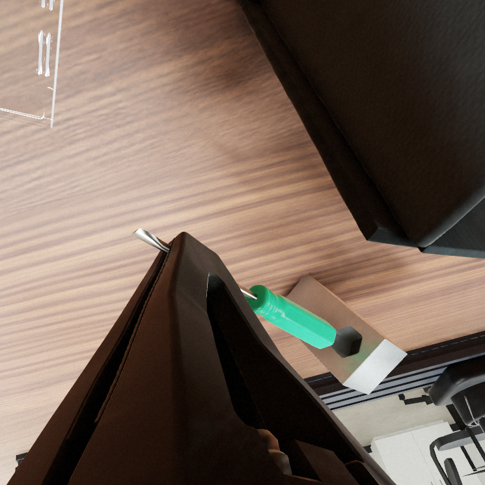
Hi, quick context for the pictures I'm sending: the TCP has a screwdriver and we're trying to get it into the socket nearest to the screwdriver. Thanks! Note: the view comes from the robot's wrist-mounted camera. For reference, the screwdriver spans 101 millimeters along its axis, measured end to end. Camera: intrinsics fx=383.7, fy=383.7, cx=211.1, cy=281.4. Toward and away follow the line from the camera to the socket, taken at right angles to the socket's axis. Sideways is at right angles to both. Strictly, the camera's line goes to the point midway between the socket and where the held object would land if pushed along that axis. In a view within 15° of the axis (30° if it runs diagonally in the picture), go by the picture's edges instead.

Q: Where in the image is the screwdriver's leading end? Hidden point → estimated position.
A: [325, 336]

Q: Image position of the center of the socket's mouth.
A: [346, 341]

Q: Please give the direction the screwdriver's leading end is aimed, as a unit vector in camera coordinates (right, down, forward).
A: [0.65, 0.35, 0.68]

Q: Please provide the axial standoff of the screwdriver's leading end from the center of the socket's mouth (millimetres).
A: 14.4 mm

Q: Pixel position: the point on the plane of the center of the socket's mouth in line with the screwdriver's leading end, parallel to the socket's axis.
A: [340, 344]

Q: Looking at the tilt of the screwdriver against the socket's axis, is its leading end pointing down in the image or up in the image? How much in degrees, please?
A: 0 degrees

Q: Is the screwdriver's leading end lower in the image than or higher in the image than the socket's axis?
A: Lower

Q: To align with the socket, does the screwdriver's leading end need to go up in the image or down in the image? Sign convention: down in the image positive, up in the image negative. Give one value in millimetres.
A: -2.3

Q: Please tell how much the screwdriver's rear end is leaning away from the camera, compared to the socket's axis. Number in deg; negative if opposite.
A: 0

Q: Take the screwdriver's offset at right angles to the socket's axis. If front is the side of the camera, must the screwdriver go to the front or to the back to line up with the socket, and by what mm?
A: To the front, 1.7 mm.

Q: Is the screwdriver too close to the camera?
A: No.
